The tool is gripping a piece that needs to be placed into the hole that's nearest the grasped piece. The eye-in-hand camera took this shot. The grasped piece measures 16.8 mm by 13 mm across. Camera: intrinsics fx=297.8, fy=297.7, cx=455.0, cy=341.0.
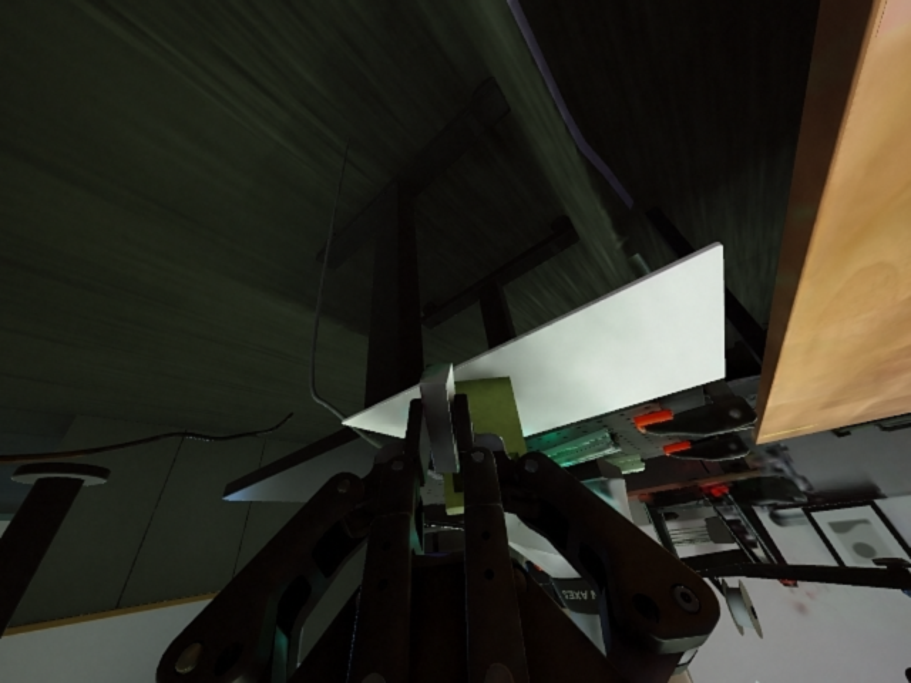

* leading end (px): (448, 460)
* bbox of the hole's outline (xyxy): [451, 456, 480, 493]
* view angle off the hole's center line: 10°
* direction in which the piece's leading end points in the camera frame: [0.10, 0.88, 0.46]
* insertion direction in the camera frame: [0.00, 0.56, 0.83]

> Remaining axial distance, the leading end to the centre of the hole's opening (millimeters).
Hard to tell from nearly end-on: roughly 17 to 39 mm. A side view would help.
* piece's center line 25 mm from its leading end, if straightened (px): (447, 448)
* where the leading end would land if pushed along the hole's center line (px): (450, 472)

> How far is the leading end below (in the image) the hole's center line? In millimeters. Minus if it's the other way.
-0.8

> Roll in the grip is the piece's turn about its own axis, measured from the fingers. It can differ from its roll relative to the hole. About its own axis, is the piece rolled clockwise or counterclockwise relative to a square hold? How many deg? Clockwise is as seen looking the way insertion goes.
11° clockwise

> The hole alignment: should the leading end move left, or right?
right

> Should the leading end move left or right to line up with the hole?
right

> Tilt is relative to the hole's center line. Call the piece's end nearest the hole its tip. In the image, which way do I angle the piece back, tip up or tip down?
Tip up

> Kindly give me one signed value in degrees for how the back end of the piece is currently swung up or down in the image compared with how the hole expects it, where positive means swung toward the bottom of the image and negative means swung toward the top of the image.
-28°

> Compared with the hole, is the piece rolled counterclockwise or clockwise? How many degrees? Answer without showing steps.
12° clockwise
